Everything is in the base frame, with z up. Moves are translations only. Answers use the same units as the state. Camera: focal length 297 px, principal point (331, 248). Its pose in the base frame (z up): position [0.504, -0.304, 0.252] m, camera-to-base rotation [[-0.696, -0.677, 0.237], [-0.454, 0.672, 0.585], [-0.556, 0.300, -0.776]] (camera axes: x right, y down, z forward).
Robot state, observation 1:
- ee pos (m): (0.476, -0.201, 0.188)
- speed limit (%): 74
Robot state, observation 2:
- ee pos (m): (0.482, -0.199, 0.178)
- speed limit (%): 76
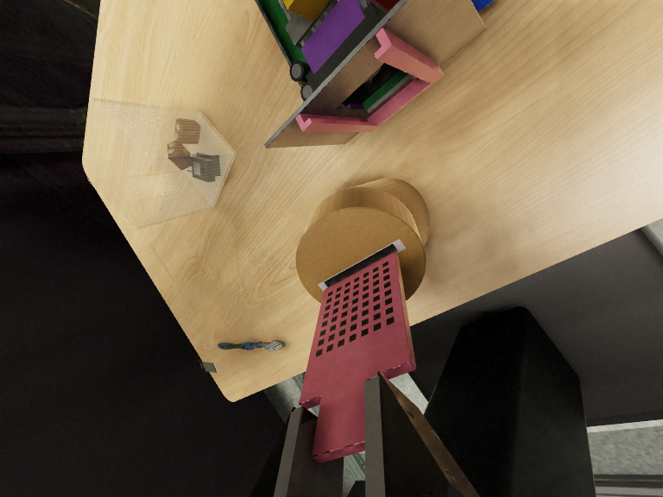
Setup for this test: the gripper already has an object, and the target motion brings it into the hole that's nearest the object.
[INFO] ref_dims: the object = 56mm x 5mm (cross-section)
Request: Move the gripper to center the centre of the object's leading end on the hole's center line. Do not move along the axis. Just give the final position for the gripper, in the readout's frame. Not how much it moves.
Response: (0.481, -0.197, 0.178)
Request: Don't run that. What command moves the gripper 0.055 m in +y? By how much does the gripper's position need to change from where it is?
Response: (0.000, 0.055, 0.000)
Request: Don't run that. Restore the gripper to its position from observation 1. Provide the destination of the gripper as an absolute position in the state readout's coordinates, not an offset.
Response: (0.476, -0.201, 0.188)
